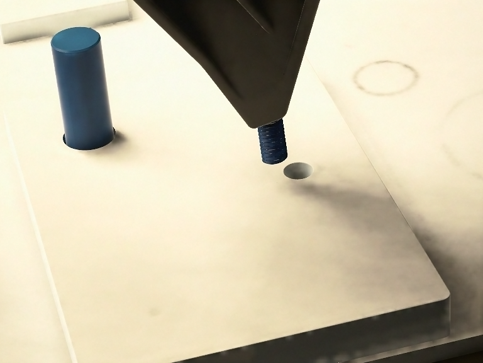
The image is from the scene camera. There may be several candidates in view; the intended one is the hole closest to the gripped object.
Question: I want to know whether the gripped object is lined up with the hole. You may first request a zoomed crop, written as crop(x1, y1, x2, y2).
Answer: crop(230, 90, 360, 220)
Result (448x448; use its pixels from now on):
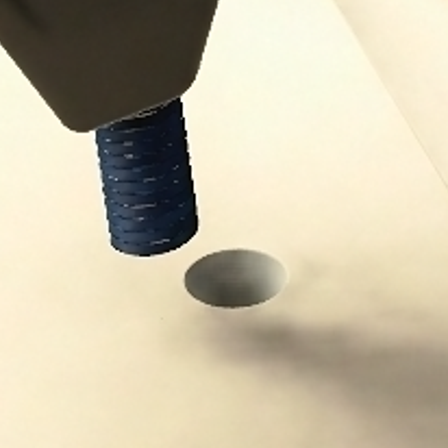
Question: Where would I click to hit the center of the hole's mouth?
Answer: (235, 277)
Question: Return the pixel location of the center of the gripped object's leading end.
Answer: (154, 232)
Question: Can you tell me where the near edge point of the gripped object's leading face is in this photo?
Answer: (156, 257)
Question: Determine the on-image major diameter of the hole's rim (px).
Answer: 102 px
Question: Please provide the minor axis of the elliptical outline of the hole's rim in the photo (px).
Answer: 58 px
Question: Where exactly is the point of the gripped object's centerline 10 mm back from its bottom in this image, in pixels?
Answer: (141, 137)
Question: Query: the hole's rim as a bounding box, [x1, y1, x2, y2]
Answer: [184, 248, 286, 306]
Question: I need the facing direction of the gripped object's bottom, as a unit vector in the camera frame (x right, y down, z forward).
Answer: [0.13, 0.83, 0.54]
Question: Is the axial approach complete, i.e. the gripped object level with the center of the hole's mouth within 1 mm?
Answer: no
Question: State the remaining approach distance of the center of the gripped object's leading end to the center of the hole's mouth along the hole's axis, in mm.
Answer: 8.9 mm
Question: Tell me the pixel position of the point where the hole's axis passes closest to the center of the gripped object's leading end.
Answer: (230, 195)
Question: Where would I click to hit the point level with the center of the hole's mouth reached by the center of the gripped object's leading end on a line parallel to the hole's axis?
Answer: (160, 314)
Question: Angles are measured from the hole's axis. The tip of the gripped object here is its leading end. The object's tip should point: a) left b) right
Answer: a
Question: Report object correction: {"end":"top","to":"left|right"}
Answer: {"end":"top","to":"right"}
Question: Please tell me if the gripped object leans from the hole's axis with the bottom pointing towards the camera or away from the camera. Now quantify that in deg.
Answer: towards, 2 degrees
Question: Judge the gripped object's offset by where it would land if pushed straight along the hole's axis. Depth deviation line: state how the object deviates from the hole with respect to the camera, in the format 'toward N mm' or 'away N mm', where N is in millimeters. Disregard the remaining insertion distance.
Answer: toward 5.1 mm
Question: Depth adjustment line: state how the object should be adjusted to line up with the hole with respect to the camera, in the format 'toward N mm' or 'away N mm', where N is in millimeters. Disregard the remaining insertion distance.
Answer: away 5.1 mm
